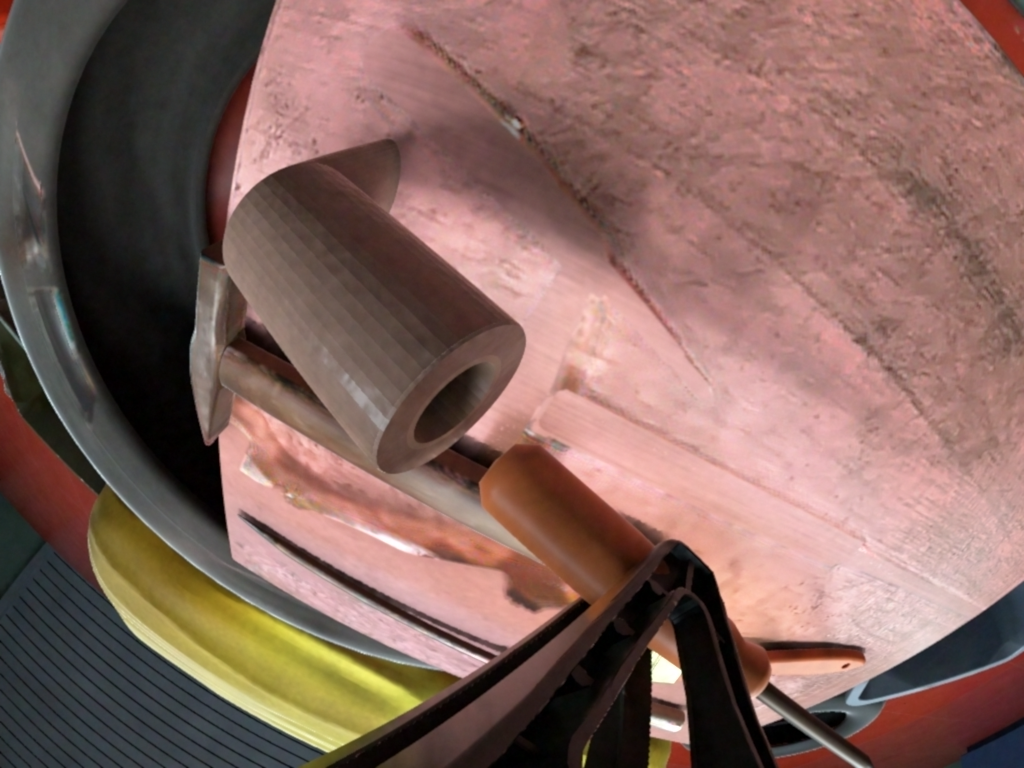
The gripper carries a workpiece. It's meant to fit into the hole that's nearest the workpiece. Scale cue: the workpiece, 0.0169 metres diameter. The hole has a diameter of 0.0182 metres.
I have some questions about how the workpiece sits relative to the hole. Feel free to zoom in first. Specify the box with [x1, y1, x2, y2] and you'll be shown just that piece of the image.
[340, 290, 750, 700]
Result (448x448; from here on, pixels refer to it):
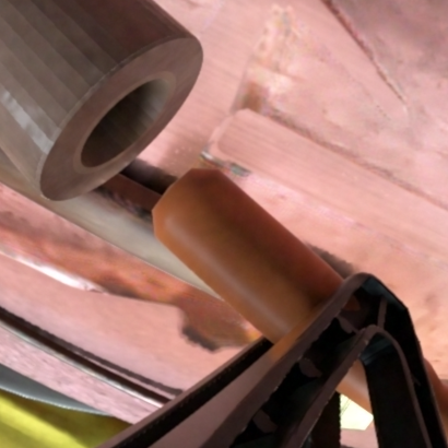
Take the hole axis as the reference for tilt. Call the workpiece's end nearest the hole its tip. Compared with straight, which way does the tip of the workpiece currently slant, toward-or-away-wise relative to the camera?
Toward the camera
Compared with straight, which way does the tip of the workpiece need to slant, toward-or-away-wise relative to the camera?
Away from the camera
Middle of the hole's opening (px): (126,124)
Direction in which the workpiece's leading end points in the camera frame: [-0.74, -0.67, 0.06]
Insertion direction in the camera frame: [-0.70, -0.66, 0.28]
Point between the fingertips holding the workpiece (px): (342,315)
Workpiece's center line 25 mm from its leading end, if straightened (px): (275,290)
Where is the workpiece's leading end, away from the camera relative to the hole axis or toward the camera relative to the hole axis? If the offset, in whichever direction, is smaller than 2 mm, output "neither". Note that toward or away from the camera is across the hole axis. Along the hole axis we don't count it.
Away
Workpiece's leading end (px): (169,186)
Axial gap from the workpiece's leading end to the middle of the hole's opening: 9.0 mm
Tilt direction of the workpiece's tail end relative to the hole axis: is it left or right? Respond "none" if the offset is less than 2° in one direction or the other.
Right
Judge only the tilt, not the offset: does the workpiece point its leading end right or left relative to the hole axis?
Left
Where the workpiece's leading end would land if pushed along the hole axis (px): (133,151)
